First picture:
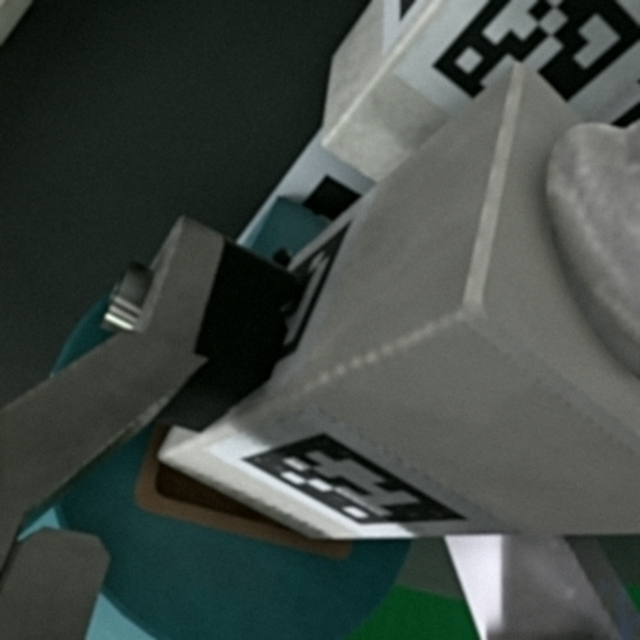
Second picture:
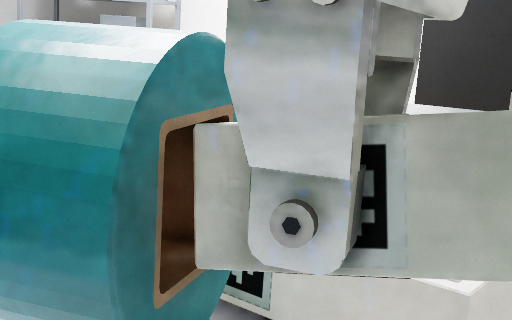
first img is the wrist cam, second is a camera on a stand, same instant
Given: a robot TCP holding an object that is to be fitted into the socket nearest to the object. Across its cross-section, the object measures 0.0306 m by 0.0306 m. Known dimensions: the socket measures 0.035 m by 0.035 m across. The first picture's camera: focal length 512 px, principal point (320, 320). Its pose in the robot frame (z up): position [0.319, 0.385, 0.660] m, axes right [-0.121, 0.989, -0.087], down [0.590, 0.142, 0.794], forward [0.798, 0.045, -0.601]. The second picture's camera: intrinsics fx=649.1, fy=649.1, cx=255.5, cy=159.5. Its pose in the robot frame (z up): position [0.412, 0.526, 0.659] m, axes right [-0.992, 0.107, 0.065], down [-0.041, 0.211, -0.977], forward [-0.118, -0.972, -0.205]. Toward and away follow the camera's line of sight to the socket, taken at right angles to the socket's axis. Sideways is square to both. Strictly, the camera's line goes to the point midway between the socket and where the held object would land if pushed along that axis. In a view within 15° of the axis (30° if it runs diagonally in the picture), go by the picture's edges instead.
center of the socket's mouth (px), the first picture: (268, 424)
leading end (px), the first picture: (272, 418)
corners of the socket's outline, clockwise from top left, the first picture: (202, 313), (350, 375), (340, 544), (150, 494)
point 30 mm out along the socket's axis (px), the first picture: (365, 355)
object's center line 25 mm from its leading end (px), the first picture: (356, 384)
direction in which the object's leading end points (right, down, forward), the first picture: [-0.53, 0.34, 0.78]
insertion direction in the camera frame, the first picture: [-0.53, 0.47, 0.70]
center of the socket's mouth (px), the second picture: (197, 197)
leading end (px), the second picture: (221, 193)
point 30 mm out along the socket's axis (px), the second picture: (325, 218)
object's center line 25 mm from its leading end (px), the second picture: (328, 193)
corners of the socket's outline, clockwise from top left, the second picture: (165, 132), (229, 113), (222, 247), (158, 297)
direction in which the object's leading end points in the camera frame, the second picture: [-0.93, 0.02, 0.35]
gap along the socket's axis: 5.2 mm
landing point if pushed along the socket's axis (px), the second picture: (200, 190)
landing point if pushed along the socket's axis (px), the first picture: (259, 428)
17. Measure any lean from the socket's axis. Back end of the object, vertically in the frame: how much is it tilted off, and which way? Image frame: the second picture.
8°, up
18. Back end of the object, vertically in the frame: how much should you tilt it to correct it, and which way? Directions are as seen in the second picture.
8°, down
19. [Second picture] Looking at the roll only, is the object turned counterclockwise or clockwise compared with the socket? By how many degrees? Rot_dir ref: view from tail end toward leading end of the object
10 degrees clockwise
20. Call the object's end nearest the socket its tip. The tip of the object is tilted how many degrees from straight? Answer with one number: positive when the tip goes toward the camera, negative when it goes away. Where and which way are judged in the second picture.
-3°
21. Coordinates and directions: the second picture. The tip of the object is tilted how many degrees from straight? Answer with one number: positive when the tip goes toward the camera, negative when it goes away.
-3°
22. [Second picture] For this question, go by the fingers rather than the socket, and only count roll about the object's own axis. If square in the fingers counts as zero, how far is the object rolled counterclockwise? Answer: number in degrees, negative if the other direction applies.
-11
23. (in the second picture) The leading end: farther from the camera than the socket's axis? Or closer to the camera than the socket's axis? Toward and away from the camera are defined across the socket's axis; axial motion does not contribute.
farther
